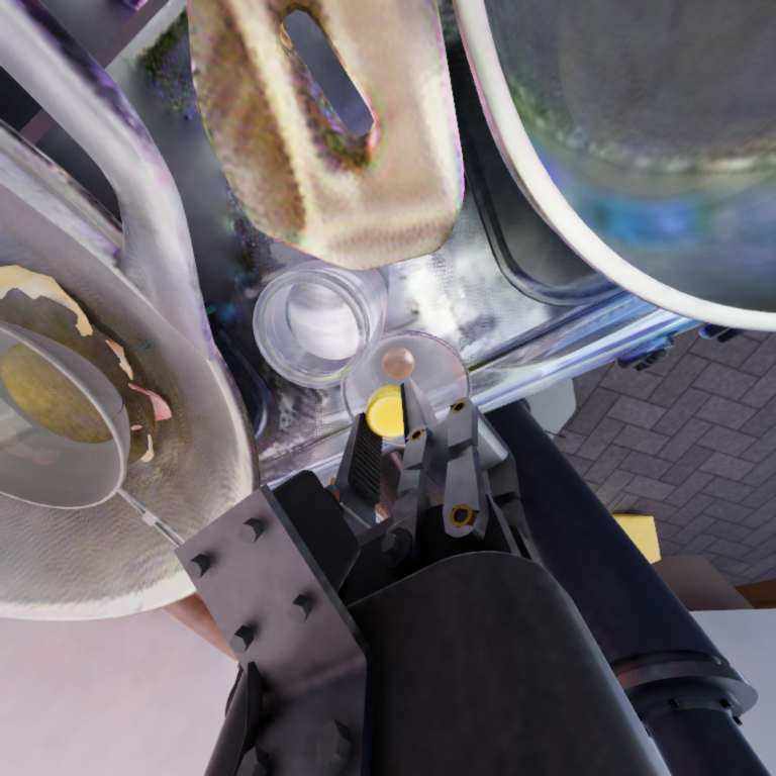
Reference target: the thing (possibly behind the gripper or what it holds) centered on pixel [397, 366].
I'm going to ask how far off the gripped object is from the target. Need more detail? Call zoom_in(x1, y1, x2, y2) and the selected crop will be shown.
zoom_in(320, 330, 450, 460)
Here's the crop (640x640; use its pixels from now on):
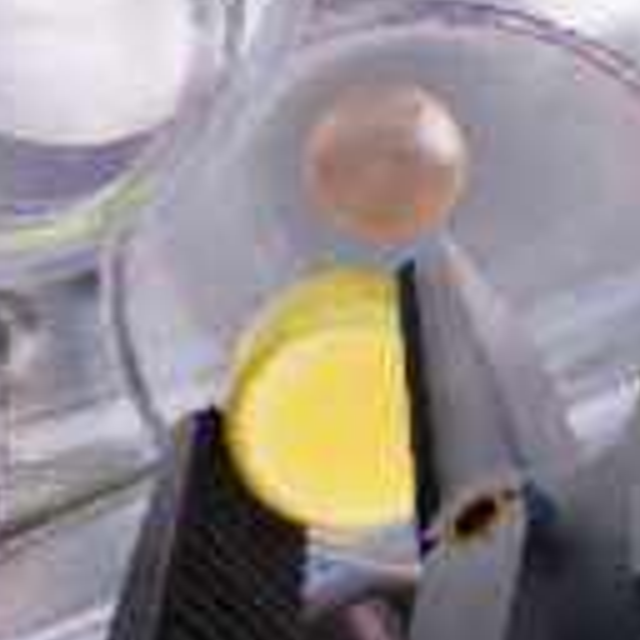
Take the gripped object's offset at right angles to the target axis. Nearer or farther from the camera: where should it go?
nearer
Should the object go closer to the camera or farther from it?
Closer
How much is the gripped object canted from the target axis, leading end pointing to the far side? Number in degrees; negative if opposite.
1
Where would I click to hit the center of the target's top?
(383, 179)
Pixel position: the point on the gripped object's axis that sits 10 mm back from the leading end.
(350, 414)
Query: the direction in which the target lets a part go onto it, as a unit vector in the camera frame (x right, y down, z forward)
[0.05, -0.44, 0.90]
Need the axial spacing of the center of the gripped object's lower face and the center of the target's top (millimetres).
31.1
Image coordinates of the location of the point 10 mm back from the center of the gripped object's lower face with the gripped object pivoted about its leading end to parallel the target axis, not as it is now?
(344, 415)
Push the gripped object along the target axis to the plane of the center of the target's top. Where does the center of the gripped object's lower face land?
(355, 277)
